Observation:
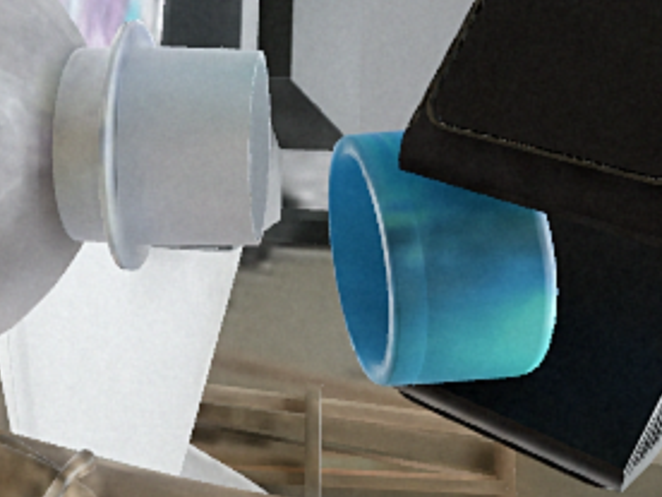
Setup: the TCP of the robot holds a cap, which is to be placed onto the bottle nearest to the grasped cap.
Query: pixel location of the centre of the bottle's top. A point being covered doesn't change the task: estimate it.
[260, 147]
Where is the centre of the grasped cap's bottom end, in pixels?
[357, 258]
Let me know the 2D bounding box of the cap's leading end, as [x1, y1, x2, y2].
[327, 135, 395, 385]
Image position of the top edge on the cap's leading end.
[342, 135]
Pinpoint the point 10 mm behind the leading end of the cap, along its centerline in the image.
[442, 251]
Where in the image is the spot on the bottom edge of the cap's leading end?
[372, 383]
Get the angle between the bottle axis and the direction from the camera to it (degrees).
84
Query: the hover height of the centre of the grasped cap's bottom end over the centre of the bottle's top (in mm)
11.6
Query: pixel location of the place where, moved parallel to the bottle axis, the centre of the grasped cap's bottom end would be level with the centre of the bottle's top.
[260, 251]
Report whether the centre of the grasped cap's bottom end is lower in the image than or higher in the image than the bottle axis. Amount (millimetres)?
13.3 mm lower
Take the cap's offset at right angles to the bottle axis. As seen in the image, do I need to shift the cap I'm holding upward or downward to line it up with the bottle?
upward
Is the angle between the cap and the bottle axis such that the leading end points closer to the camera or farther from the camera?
closer
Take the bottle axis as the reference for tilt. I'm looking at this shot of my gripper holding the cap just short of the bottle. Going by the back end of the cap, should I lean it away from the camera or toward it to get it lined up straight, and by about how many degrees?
Toward the camera, 14°
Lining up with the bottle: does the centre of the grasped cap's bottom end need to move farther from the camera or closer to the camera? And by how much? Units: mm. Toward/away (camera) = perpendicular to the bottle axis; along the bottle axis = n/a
Unclear from this view: probably between 8.0 mm closer and 3.0 mm farther. I'd look again from closer, or from another side.
